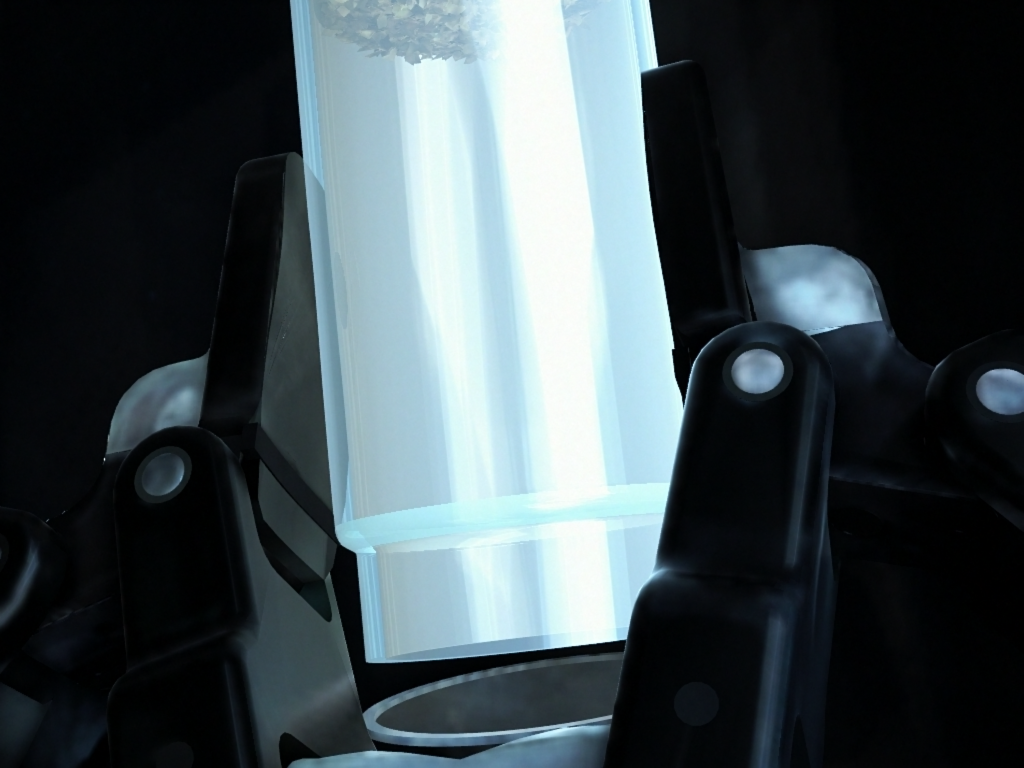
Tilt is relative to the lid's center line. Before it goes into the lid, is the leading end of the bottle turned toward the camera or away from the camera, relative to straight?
toward

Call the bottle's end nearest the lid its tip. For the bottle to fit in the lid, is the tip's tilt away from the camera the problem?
No

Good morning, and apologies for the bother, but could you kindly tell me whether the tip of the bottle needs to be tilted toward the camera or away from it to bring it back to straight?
Away

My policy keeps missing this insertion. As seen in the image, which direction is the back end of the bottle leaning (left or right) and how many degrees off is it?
Right, 2 degrees

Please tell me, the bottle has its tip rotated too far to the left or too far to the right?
Too far to the left.

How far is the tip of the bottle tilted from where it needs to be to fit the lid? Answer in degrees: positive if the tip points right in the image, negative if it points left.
-2°

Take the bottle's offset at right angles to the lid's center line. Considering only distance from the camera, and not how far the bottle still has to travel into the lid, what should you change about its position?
Move it farther from the camera

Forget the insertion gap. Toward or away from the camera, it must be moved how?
Away from the camera

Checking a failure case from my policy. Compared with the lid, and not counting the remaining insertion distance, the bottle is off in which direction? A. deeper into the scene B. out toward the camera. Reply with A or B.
B
